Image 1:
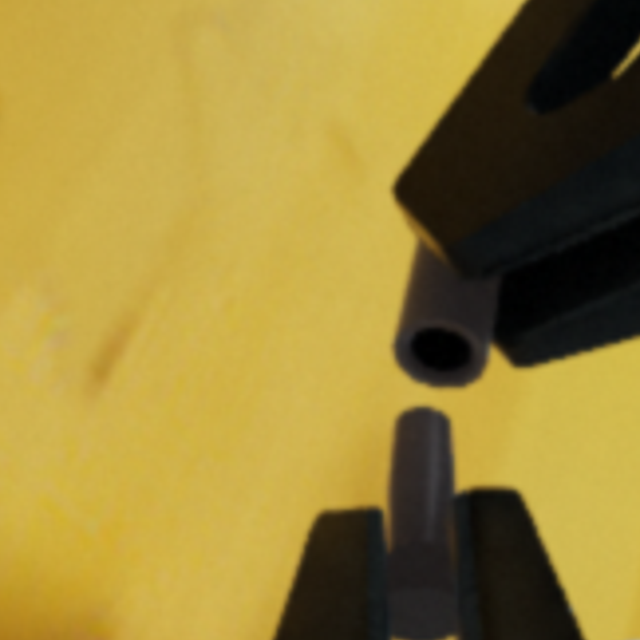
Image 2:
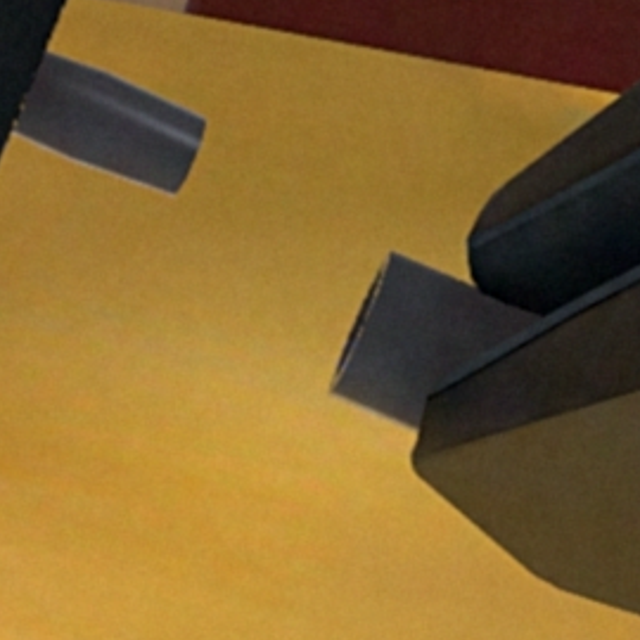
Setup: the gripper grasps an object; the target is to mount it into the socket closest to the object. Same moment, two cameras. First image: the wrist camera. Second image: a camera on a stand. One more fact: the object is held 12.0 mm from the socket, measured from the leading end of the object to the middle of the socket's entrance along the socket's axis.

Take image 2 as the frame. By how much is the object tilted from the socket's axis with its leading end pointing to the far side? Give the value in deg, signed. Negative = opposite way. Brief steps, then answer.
If it were straight, the object would be seen about 90° from end-on
It's seen about 81° from end-on
Its rear end leans 90 - 81 = 9° to the near side, so its leading end points to the far side
So: 9

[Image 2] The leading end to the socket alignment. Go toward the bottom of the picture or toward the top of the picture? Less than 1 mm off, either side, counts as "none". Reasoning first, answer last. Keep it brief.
Leading end at [189, 156], socket at [360, 324]
Gap along the axis ≈ 12.0 mm
Pushed straight in, it lands at [394, 246]
Its miss has a component of 85.5 px toward the top of the picture
Scale that way ≈ 18.54 px/mm
Offset = 85.5 / 18.54 = 4.6 mm
So: down

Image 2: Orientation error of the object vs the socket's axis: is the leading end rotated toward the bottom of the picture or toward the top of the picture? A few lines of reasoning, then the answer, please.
Leading end at [189, 156]
10 mm back along its center line: [19, 88]
If it were straight, that would be at [20, 83]
The difference has a component of 4.8 px toward the bottom of the picture
At about 18.41 px/mm, that's 4.8 / 18.41 = 0.3 mm
Its rear end leans asin(0.3 / 10) = 2° that way, so its leading end points toward the top of the picture
So: up
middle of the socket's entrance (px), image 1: [440, 354]
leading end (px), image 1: [422, 426]
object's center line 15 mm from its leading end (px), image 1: [420, 603]
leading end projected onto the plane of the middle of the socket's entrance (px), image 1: [446, 316]
